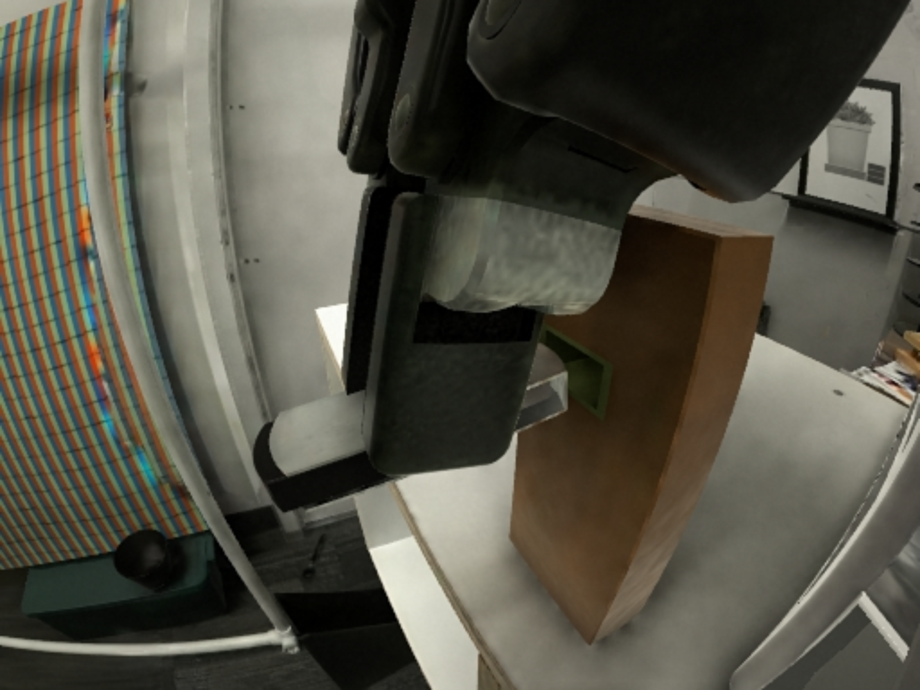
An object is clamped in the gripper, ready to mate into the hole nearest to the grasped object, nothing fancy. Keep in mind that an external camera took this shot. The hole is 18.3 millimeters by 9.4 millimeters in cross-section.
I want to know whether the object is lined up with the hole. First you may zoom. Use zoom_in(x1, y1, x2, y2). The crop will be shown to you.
zoom_in(100, 10, 630, 540)
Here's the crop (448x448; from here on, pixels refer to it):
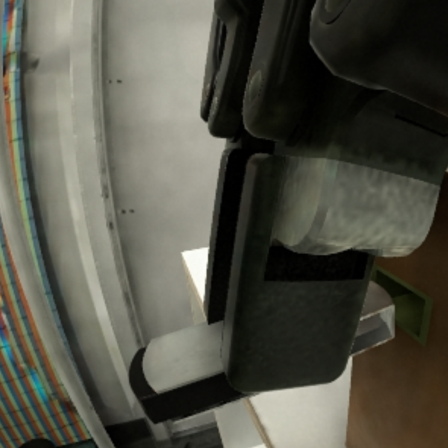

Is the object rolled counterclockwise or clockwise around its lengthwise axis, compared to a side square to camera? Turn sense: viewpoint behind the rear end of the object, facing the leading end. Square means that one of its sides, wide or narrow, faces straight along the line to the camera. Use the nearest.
Clockwise

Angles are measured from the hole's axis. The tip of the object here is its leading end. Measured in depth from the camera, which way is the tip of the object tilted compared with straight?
Toward the camera

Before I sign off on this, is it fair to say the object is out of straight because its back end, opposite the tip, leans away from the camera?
Yes

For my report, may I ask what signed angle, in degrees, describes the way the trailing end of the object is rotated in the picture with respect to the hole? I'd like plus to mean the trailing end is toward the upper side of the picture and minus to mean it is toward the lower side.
-5.9°

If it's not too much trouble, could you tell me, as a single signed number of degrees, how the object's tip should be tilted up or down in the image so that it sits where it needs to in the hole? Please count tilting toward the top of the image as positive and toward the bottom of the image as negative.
-5.9°

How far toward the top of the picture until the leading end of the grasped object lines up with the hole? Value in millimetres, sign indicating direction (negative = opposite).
-1

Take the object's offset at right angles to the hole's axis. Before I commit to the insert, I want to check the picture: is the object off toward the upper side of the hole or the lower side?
It's off toward the upper side in the picture.

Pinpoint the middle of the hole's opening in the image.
[397, 301]

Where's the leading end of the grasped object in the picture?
[384, 298]

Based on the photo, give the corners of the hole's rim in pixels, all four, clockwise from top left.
[376, 269], [425, 299], [419, 337], [374, 302]

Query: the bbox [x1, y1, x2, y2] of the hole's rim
[374, 269, 425, 337]

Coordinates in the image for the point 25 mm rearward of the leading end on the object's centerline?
[281, 337]

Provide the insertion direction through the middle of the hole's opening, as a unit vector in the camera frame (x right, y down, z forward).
[0.91, -0.19, 0.36]

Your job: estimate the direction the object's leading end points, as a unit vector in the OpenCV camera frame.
[0.90, -0.30, 0.31]

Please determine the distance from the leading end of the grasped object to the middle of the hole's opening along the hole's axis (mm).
4

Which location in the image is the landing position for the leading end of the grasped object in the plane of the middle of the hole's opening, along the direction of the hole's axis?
[398, 294]
